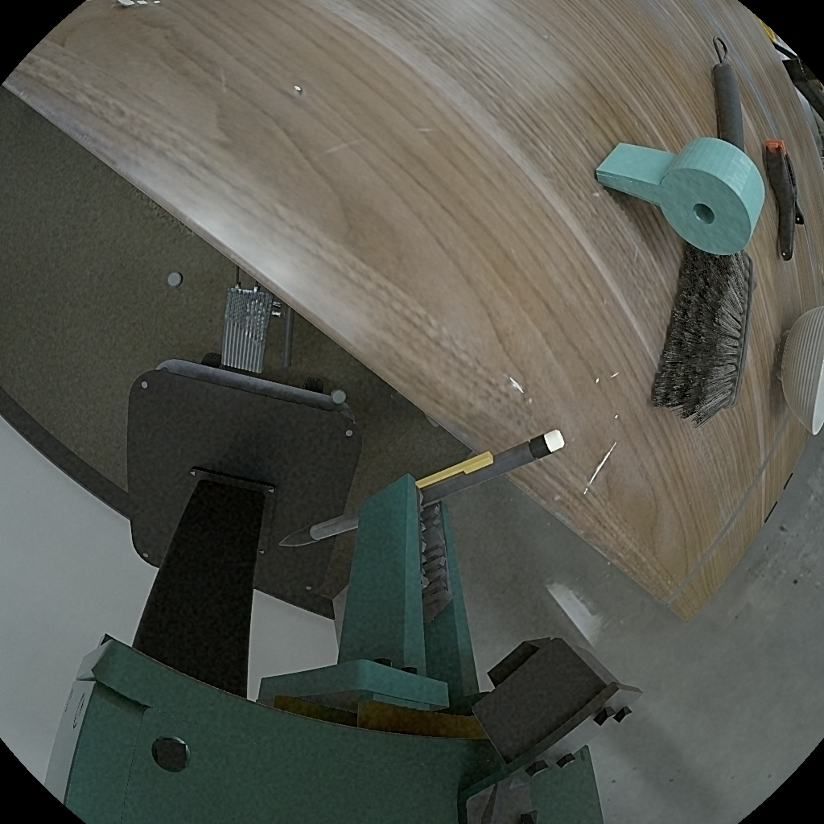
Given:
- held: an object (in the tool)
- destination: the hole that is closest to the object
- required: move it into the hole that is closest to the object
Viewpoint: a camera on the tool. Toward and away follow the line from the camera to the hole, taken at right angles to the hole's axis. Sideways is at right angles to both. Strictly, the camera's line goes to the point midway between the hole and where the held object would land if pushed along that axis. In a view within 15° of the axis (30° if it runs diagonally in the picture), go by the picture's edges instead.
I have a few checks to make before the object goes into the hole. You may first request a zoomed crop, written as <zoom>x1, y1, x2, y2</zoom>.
<zoom>370, 70, 810, 510</zoom>
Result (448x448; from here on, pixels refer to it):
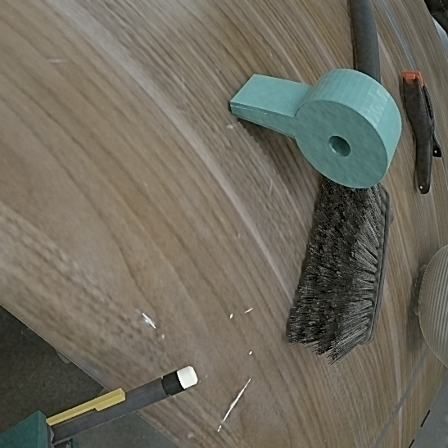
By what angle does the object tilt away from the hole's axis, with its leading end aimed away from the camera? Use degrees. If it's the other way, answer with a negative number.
-15
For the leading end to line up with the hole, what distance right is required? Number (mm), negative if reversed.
-1.9
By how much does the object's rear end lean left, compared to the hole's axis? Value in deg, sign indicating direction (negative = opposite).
27
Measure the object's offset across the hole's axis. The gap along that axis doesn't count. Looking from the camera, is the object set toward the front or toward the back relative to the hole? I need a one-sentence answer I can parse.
It is set toward the back.
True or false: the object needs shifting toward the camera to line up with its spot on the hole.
True
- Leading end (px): x=194, y=373
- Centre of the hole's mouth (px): x=339, y=146
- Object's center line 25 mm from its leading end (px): x=128, y=402
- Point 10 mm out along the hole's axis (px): x=332, y=159
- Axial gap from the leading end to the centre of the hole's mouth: 116.9 mm
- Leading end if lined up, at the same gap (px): x=190, y=369
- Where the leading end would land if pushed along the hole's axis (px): x=341, y=151
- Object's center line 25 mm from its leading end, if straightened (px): x=145, y=432
